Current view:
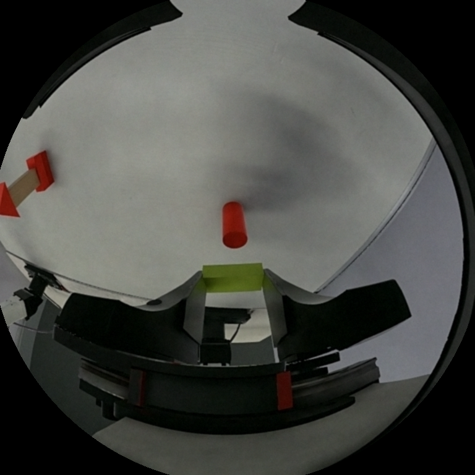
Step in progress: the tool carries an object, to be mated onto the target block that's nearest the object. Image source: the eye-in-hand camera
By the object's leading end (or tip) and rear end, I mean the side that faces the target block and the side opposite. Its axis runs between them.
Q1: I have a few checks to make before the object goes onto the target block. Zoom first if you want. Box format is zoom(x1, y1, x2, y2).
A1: zoom(180, 220, 280, 320)
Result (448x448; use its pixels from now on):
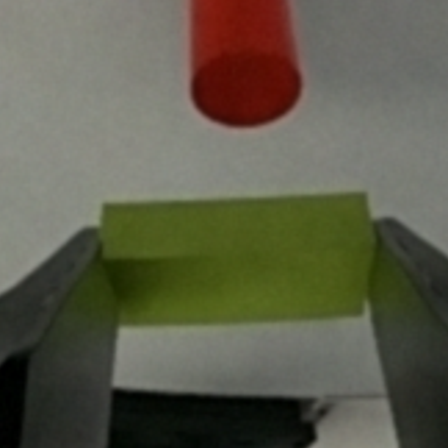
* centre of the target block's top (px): (246, 91)
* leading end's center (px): (236, 236)
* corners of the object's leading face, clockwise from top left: (101, 201), (366, 190), (356, 265), (122, 275)
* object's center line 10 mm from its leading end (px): (238, 279)
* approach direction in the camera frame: [-0.07, -0.70, 0.71]
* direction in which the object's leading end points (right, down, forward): [-0.04, -0.68, 0.74]
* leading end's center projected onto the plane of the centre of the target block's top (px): (229, 125)
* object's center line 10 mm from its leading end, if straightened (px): (239, 280)
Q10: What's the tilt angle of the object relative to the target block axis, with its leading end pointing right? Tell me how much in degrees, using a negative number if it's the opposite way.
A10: 1
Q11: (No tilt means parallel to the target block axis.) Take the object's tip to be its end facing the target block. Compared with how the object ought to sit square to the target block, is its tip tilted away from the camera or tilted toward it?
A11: Away from the camera
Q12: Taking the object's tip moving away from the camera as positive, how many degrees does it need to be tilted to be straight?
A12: -2°
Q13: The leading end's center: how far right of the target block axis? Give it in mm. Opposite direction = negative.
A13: -4
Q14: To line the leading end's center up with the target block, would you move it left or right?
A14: right
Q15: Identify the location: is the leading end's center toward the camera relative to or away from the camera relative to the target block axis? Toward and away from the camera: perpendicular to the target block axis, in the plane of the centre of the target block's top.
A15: away
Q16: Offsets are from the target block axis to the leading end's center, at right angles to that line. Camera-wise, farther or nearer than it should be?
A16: Farther
